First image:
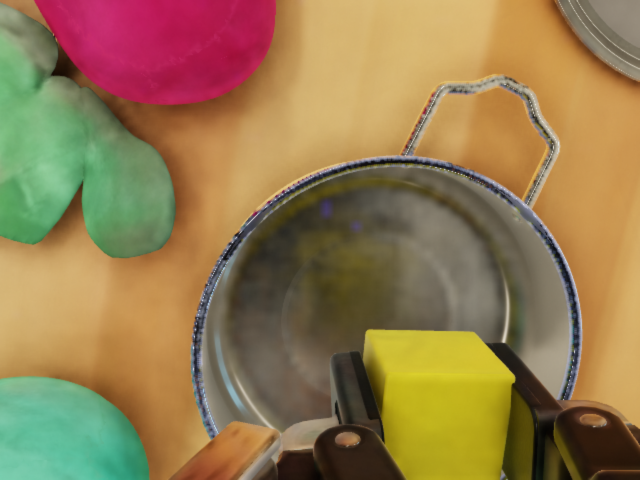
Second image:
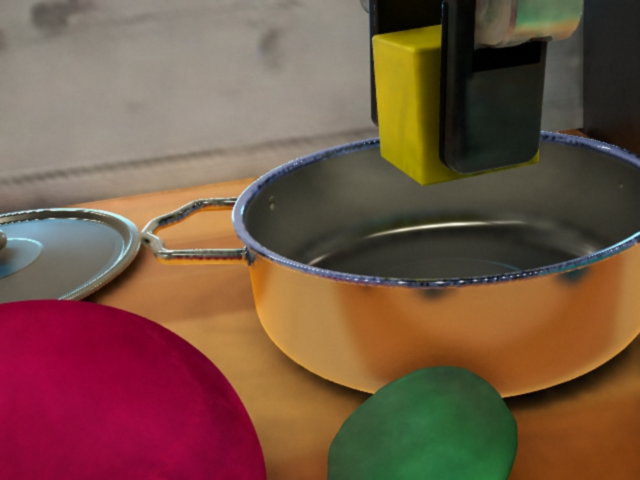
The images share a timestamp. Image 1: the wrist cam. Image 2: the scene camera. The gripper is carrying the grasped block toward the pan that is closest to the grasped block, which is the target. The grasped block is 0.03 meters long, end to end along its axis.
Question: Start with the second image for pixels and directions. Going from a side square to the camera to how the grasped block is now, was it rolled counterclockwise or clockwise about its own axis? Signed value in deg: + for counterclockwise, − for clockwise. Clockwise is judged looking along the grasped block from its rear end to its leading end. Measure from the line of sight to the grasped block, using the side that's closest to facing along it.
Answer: 22.5

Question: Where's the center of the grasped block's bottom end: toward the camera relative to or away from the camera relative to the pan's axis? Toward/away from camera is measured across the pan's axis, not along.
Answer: Away

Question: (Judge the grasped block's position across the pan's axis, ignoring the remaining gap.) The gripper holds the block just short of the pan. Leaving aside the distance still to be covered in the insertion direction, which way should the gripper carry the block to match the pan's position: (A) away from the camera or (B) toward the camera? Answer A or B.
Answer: B

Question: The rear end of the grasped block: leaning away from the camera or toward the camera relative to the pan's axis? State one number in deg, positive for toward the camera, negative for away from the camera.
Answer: -0.1

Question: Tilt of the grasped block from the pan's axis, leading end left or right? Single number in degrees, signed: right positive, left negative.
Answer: 0.8
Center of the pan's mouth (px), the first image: (393, 356)
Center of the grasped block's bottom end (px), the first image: (413, 385)
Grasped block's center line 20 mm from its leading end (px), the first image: (438, 420)
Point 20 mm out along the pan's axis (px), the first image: (413, 388)
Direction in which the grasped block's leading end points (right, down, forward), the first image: [-0.13, -0.18, 0.98]
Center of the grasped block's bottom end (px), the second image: (456, 160)
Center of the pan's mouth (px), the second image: (442, 186)
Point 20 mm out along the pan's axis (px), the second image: (438, 102)
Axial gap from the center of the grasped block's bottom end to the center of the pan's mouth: 4 mm
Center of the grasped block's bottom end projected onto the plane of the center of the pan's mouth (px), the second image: (456, 176)
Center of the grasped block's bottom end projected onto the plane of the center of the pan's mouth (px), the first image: (409, 379)

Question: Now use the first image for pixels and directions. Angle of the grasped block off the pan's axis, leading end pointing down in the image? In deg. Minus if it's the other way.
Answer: 0.7

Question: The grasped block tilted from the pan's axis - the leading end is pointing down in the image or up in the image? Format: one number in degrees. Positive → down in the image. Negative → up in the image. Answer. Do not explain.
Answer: 0.7
